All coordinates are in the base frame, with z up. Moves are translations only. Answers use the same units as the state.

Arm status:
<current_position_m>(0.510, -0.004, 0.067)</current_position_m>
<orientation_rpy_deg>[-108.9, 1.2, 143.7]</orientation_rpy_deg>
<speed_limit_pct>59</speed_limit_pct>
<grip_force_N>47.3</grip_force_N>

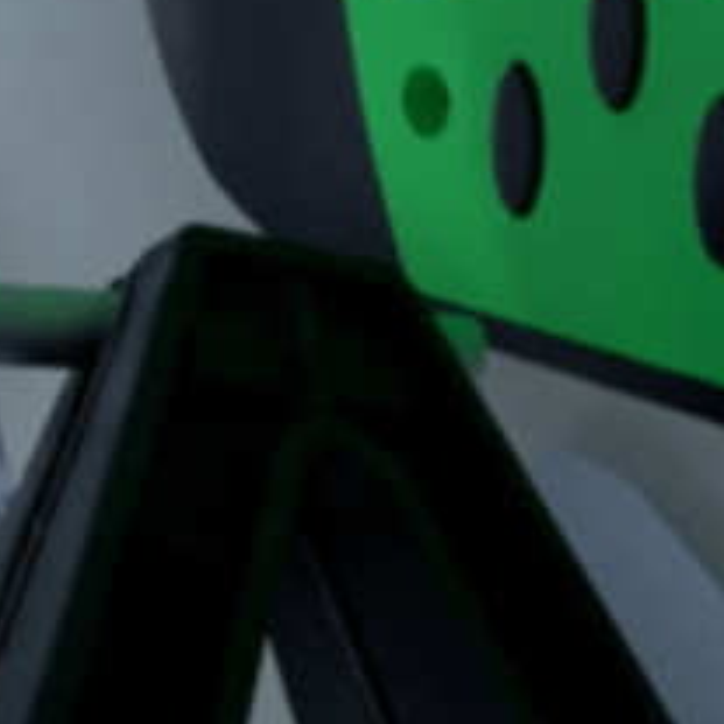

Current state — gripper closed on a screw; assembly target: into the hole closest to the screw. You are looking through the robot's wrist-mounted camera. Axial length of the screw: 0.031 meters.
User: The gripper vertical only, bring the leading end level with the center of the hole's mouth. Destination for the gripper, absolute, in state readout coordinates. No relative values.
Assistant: (0.510, -0.004, 0.062)
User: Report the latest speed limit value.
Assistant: 59%
